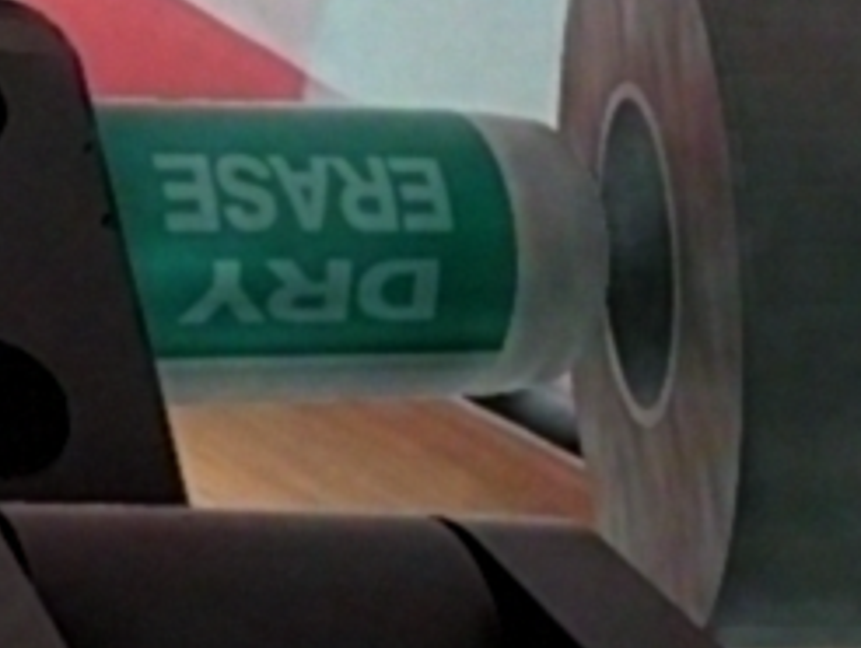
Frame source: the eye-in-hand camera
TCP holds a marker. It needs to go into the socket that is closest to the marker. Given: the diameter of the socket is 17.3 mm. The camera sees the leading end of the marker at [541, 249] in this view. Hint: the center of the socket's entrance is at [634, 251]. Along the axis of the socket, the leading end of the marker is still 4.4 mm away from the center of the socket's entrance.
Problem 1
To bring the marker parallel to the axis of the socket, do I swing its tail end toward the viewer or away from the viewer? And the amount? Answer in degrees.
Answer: Away, 22°
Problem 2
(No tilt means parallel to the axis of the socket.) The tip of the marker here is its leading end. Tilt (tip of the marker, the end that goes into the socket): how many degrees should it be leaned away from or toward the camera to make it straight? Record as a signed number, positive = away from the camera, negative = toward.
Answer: -22°
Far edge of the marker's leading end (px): [471, 249]
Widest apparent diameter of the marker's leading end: 270 px
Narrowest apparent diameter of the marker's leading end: 146 px
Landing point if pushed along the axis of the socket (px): [616, 249]
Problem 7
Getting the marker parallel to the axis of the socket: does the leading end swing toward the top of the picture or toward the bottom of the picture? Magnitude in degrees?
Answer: 0°
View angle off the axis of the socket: 77°
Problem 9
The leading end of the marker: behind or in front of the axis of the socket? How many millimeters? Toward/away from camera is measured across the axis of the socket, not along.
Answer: Behind, 4.6 mm
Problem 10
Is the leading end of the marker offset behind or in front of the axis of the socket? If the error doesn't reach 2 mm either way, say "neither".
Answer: Behind
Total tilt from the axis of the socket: 22°
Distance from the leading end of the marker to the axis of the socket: 4.6 mm
